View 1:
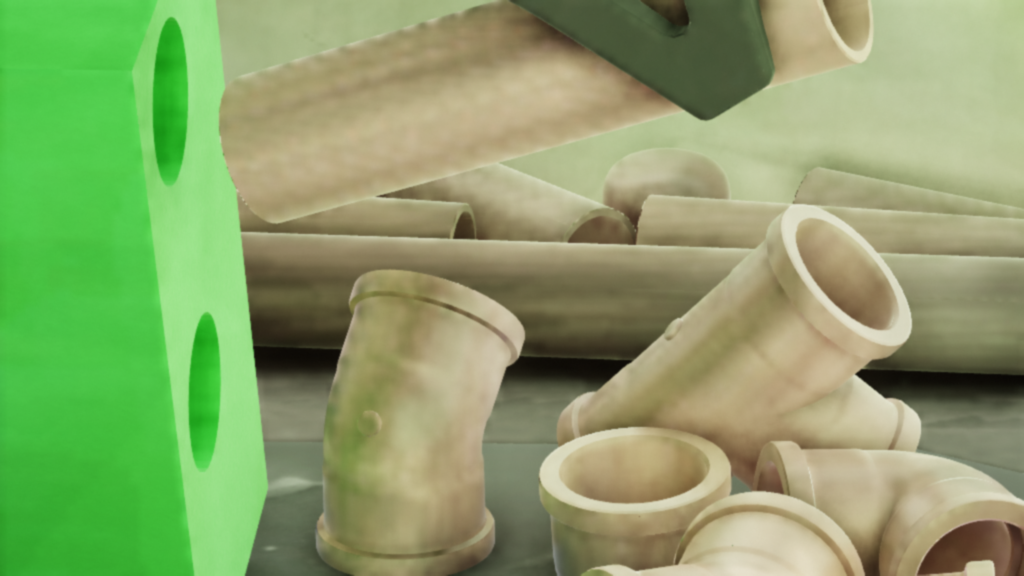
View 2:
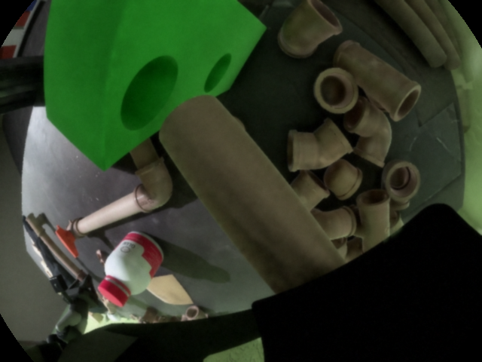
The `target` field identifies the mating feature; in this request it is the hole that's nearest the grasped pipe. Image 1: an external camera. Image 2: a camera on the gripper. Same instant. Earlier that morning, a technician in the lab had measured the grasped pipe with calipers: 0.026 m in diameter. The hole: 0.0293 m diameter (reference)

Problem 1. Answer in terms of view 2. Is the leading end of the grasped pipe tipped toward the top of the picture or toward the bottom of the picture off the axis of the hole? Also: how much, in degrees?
up, 17 degrees
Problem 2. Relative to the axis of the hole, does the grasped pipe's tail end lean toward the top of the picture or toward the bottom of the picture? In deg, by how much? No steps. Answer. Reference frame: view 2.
down, 17 degrees
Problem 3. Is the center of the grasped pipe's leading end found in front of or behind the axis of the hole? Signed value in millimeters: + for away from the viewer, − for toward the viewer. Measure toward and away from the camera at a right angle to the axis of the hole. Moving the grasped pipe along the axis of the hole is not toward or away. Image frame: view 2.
8.0
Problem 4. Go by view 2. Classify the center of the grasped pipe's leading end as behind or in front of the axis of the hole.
behind
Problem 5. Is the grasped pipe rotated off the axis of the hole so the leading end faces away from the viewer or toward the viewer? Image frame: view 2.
away
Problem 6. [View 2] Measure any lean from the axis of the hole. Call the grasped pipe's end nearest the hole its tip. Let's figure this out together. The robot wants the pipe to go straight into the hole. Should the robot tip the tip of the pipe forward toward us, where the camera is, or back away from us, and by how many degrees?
Forward toward us, 16 degrees.
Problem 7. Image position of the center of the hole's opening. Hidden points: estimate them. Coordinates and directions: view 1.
(170, 102)
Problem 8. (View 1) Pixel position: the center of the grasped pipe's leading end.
(258, 150)
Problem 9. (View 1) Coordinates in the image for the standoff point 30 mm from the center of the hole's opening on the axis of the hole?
(342, 105)
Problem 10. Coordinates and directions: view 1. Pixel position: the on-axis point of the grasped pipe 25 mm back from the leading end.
(384, 114)
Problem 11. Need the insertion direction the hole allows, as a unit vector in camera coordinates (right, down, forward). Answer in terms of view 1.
[-0.99, -0.02, 0.12]
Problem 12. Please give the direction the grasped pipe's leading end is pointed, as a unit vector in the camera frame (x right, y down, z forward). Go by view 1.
[-0.88, 0.23, 0.41]
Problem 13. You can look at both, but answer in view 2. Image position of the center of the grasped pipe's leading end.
(189, 121)
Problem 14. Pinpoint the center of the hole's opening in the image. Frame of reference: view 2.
(151, 94)
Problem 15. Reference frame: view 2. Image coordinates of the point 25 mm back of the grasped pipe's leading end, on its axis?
(230, 174)
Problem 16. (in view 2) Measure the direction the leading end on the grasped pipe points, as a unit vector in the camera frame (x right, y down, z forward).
[-0.61, -0.78, 0.11]
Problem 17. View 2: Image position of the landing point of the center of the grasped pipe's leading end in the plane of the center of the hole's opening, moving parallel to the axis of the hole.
(158, 102)
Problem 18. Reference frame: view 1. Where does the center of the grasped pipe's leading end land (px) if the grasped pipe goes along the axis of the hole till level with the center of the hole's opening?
(168, 148)
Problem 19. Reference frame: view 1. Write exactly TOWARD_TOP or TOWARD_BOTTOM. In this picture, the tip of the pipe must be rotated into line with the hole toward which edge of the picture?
TOWARD_TOP
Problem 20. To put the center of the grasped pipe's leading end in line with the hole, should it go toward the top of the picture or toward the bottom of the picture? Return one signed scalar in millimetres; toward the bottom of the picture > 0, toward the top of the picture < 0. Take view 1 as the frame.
-8.0
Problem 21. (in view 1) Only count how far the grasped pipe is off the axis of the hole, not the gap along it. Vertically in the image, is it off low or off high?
Low
